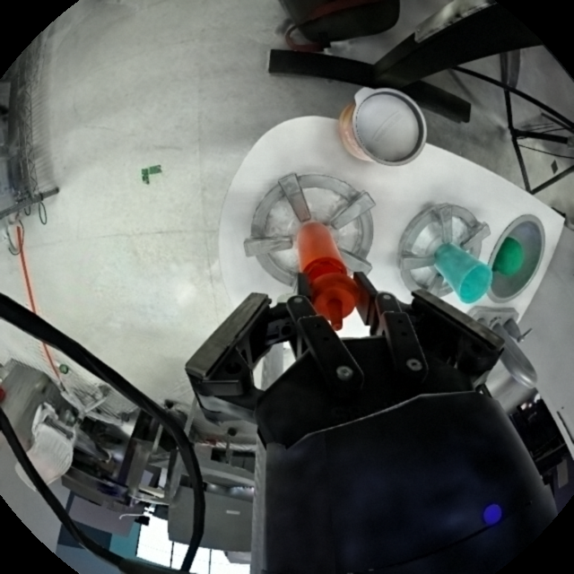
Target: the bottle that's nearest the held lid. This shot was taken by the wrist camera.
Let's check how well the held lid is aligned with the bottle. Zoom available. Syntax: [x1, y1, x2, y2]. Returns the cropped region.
[270, 210, 390, 330]
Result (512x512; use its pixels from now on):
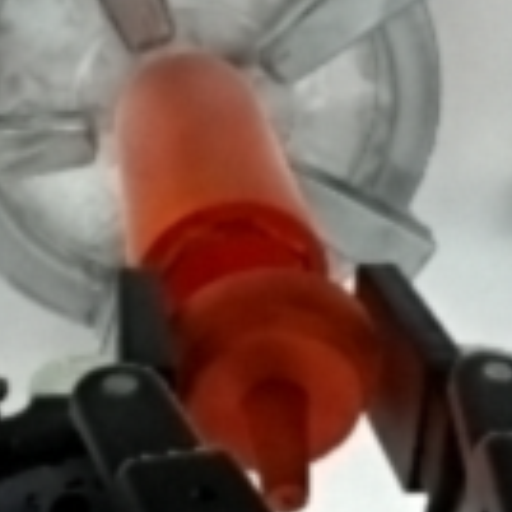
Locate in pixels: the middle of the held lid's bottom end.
(265, 358)
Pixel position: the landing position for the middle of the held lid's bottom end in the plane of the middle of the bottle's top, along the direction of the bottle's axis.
(247, 299)
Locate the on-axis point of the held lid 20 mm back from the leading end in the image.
(284, 444)
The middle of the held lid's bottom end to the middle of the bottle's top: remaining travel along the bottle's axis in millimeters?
18.1 mm
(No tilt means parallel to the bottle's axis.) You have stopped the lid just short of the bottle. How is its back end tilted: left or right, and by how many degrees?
Left, 3°
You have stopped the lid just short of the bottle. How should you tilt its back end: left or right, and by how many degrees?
Right, 3°
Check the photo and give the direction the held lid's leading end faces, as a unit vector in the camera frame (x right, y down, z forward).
[0.01, -0.59, 0.81]
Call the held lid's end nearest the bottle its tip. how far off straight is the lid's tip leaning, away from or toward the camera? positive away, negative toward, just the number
-3°
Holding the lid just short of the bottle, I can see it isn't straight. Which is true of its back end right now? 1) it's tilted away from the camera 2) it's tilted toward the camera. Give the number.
1
